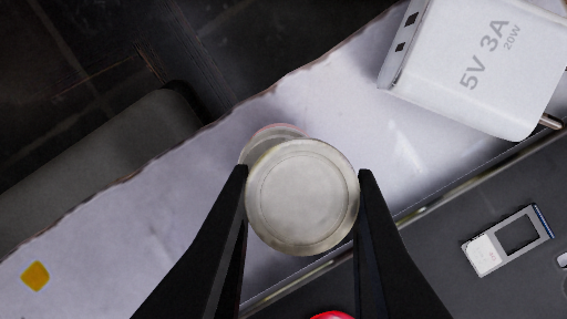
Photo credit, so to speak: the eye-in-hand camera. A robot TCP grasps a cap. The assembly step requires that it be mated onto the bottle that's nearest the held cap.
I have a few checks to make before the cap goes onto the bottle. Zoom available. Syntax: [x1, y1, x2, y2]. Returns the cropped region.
[150, 10, 390, 250]
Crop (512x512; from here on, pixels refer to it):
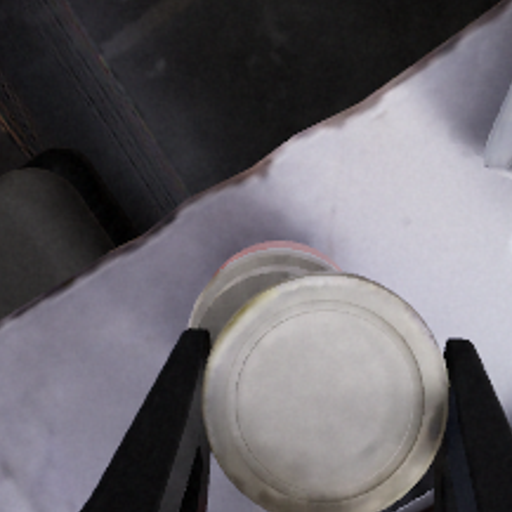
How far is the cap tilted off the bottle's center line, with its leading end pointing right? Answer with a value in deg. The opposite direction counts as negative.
3
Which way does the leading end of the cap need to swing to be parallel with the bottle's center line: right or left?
left
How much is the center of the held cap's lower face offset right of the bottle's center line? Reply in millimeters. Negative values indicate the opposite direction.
6.6
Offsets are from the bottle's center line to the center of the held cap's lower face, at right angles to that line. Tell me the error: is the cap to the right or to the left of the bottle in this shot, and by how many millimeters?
To the right, 6.6 millimeters
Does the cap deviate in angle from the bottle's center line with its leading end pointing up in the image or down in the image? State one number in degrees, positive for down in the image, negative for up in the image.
5
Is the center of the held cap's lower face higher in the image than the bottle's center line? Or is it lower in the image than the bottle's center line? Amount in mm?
lower, 3.2 mm
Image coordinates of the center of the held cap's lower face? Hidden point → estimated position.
[325, 388]
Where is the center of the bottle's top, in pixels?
[277, 358]
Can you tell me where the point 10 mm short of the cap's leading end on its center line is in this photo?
[323, 401]
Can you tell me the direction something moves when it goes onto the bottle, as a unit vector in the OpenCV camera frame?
[0.01, -0.18, 0.98]
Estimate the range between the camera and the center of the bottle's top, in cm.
13.6 cm
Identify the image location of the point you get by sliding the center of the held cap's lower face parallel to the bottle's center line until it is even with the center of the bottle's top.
[324, 381]
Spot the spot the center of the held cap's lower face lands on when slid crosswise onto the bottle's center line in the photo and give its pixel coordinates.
[277, 365]
